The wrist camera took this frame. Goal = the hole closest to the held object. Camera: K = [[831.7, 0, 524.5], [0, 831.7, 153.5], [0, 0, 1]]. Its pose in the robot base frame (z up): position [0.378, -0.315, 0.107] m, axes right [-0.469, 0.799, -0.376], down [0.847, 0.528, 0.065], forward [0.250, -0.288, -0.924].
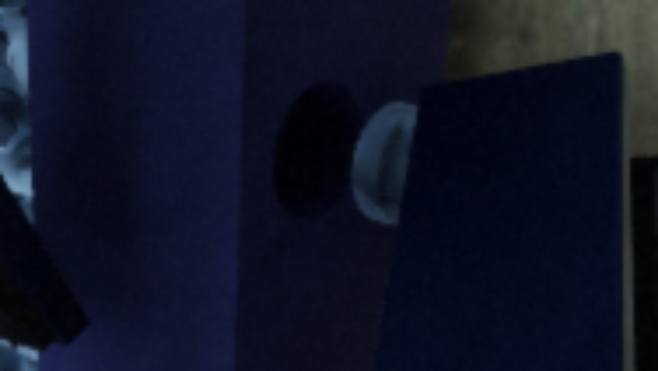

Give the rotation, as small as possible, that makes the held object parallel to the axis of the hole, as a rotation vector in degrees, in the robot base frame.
[-5, -2, -1]
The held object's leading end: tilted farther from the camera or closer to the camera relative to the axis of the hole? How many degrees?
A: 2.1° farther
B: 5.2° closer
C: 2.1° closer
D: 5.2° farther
D
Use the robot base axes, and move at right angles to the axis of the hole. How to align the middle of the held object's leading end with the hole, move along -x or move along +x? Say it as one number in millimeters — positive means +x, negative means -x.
-1.6
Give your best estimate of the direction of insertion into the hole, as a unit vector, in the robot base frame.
[0.35, -0.94, 0.00]
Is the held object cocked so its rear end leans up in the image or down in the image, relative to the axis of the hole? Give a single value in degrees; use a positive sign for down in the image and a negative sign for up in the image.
-0.5
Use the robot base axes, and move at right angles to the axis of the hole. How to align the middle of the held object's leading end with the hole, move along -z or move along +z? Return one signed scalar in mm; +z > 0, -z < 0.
12.8
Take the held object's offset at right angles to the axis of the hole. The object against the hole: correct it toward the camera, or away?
toward the camera
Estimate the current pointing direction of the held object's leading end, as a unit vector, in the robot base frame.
[0.37, -0.92, -0.09]
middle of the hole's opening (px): [320, 151]
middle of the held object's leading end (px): [388, 161]
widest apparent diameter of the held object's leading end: 120 px
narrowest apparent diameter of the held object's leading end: 70 px
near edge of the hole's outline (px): [276, 141]
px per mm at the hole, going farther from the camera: 4.4
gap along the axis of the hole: 3.0 mm
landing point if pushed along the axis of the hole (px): [371, 157]
